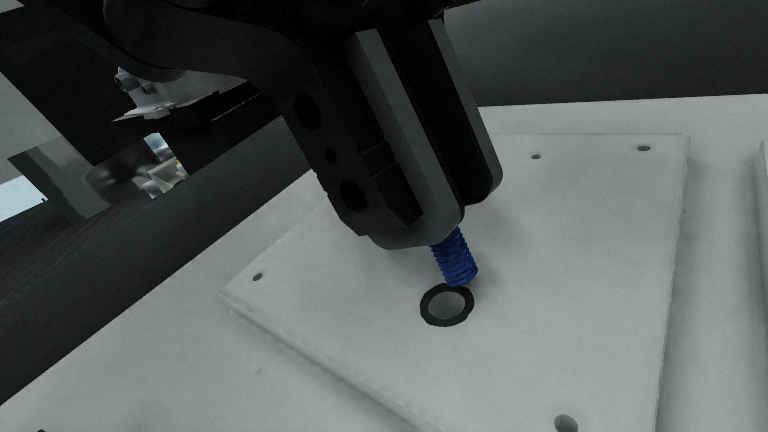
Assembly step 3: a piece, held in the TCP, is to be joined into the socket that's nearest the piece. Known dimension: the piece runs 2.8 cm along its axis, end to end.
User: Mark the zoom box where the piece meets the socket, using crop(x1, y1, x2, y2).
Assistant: crop(400, 230, 520, 350)
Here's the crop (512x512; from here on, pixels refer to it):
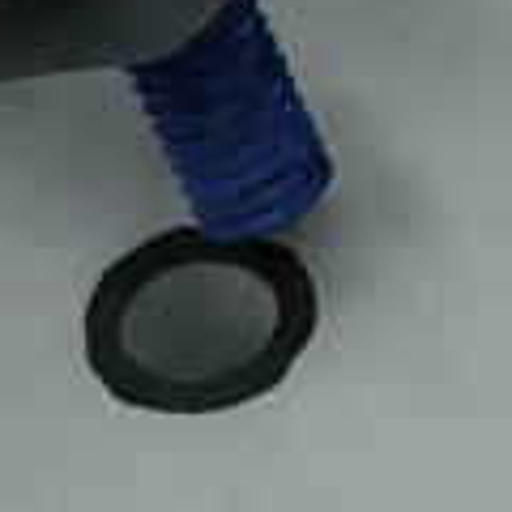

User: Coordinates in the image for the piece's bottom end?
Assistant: (267, 201)

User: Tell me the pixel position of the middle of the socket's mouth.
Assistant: (196, 313)

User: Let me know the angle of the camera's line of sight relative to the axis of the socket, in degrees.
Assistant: 40

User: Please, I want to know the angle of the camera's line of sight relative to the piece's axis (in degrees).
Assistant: 64

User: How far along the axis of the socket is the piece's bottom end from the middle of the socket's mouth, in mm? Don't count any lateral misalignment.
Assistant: 3.5 mm

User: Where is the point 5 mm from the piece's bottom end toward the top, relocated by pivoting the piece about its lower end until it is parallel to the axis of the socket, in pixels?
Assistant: (252, 136)

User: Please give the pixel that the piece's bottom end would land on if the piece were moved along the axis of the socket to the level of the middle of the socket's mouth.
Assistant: (277, 243)

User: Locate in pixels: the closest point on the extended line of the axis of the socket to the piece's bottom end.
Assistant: (184, 271)

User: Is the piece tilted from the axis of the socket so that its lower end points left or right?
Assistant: Right

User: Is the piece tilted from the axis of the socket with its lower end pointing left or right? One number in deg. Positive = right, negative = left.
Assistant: 11

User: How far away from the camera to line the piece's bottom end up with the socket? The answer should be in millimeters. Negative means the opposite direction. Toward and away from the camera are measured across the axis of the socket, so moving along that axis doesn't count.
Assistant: -3.7

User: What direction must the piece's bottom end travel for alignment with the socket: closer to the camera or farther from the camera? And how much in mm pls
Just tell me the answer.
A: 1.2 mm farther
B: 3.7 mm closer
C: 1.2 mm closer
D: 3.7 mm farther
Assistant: B

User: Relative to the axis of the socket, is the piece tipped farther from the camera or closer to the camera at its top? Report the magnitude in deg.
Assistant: 21° farther

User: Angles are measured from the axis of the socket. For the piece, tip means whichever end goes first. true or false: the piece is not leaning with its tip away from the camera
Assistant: true
